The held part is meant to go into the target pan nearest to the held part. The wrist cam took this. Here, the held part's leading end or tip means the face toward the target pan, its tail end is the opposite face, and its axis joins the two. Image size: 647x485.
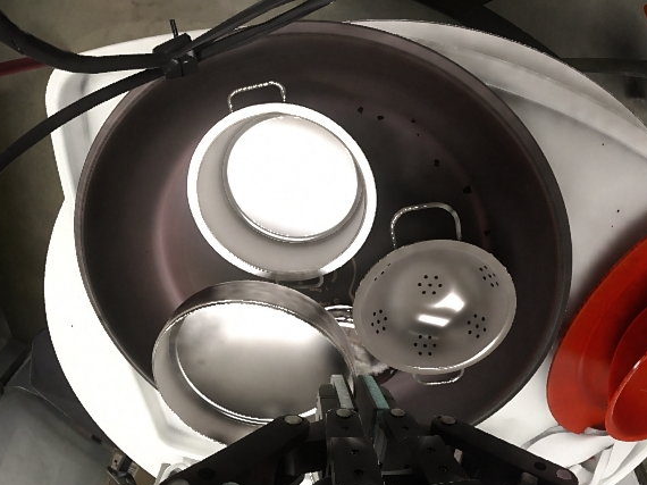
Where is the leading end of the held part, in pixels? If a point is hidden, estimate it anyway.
(257, 363)

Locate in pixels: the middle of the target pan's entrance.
(300, 325)

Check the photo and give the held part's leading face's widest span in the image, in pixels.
183 px

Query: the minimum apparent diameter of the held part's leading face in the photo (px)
139 px

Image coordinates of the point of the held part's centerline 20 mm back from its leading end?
(250, 390)

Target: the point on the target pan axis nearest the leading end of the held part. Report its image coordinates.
(288, 369)

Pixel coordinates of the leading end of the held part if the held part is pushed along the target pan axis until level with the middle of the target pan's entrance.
(273, 320)

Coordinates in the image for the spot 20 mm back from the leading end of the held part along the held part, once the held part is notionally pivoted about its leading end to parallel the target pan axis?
(246, 393)

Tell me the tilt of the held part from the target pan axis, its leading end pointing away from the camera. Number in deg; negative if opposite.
8

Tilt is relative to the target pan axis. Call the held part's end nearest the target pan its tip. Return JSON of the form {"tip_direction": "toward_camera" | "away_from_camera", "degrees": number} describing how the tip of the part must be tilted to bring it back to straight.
{"tip_direction": "toward_camera", "degrees": 8}

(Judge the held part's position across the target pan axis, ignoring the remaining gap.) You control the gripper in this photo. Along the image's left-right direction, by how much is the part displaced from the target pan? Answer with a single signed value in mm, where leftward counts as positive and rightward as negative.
+15.9 mm

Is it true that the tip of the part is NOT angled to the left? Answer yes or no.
no

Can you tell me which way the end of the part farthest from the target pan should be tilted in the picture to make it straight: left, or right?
Left
